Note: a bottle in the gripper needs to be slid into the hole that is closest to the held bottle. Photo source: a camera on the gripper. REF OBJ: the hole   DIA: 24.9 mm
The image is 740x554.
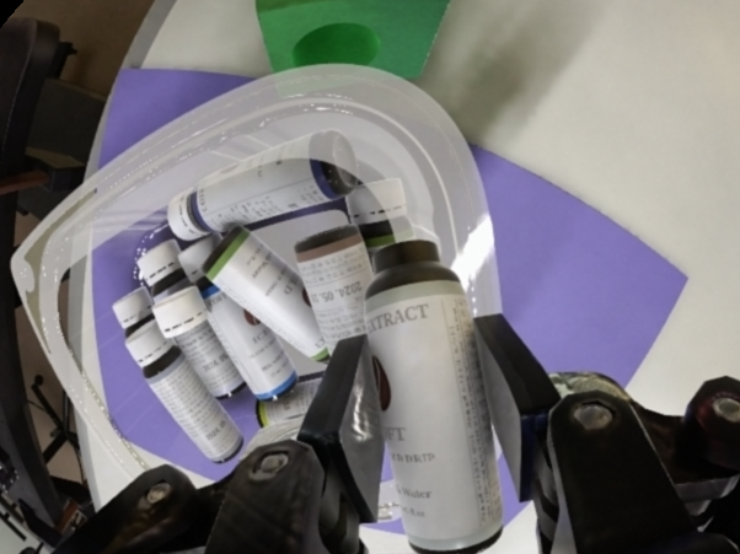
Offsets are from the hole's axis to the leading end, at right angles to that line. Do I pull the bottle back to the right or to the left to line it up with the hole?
left
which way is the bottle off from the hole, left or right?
right
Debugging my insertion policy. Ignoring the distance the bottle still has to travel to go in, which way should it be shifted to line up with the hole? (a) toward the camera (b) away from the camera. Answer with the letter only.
a
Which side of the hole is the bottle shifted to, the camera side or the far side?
The far side, 2 mm.
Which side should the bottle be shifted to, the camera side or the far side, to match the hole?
The camera side, 2 mm.
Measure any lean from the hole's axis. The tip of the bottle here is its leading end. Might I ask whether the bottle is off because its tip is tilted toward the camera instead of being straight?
No
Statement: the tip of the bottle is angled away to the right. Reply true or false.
true
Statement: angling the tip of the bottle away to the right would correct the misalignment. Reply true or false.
false
